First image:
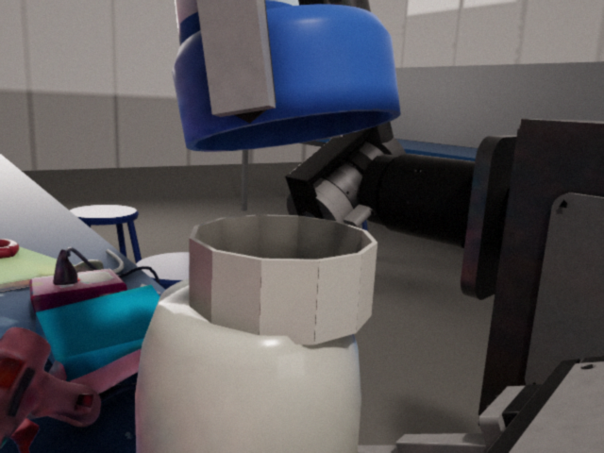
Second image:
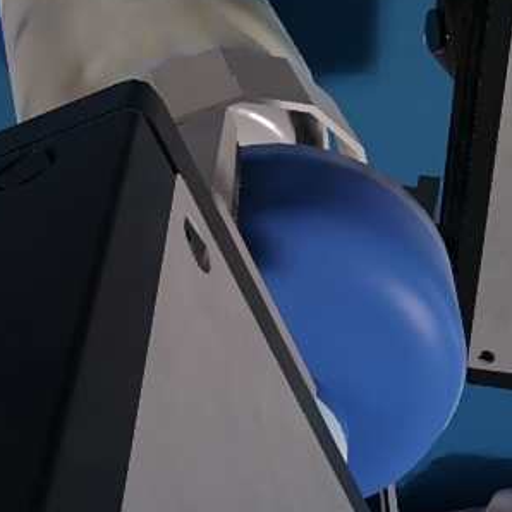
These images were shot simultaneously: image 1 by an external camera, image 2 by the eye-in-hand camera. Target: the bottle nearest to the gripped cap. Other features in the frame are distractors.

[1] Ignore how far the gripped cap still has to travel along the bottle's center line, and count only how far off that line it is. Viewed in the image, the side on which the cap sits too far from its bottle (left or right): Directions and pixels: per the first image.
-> Right

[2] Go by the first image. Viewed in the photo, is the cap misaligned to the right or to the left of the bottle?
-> Right

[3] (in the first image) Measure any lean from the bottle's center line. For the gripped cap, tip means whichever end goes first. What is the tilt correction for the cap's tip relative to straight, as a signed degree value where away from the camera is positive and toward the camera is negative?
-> +10°

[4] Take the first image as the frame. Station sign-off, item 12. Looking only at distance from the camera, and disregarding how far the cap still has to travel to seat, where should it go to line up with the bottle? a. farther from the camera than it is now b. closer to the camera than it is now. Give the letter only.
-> b

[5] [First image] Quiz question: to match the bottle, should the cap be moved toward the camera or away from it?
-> Toward it

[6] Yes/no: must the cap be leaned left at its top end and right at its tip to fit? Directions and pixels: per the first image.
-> no

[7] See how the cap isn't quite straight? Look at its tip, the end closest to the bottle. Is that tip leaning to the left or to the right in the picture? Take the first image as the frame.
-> Right

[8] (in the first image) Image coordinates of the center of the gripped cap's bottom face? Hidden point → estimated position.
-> [293, 133]

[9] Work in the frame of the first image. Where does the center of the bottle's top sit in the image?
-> [283, 233]

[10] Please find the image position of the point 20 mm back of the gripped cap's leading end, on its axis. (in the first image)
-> [282, 61]

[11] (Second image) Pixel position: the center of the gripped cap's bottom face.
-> [279, 297]

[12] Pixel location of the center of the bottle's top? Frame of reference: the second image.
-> [243, 223]

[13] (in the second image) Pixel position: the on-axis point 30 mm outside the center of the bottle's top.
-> [279, 311]

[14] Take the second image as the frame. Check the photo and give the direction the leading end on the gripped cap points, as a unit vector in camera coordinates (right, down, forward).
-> [0.03, -0.57, 0.82]

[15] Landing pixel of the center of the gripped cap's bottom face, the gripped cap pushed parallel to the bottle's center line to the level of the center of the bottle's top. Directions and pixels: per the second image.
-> [244, 213]

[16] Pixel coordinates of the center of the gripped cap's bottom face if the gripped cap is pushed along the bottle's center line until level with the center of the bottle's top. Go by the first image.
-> [289, 232]
